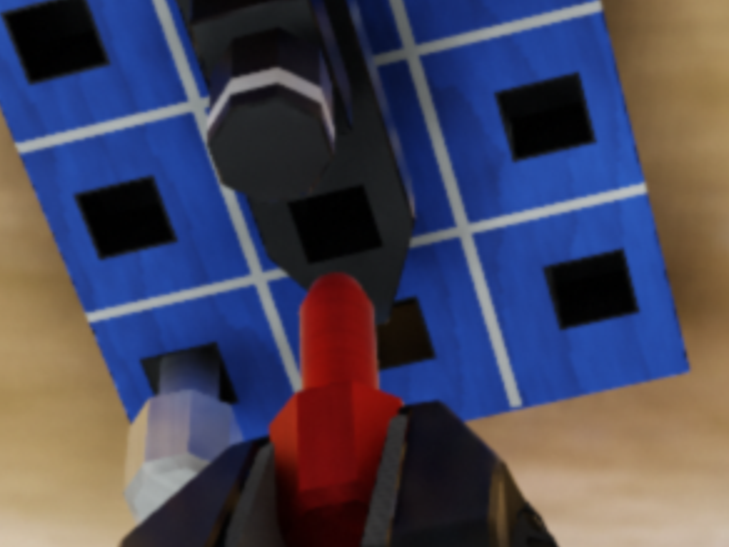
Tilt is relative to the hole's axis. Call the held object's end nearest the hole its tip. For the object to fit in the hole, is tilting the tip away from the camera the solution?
Yes
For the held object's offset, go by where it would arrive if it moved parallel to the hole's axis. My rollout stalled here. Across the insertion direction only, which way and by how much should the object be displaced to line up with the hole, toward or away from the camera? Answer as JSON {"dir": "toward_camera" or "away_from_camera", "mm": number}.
{"dir": "away_from_camera", "mm": 8.0}
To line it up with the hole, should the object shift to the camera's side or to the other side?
the other side
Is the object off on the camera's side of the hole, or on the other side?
the camera's side
